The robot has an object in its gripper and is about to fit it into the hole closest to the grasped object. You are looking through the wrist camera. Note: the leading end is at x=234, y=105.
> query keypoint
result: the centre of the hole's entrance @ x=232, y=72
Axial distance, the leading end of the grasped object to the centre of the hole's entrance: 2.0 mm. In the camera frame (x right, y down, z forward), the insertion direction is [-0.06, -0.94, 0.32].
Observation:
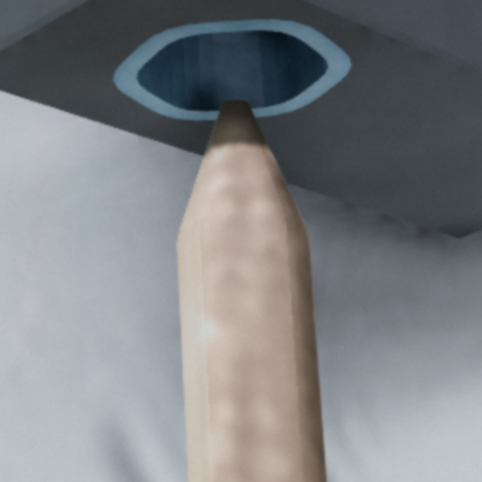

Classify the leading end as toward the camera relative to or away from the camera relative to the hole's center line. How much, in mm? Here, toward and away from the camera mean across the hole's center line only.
Away, 2.8 mm
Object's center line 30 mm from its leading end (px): x=253, y=419
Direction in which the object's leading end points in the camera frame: [-0.05, -0.95, 0.32]
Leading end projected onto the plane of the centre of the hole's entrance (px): x=233, y=85
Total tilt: 0°
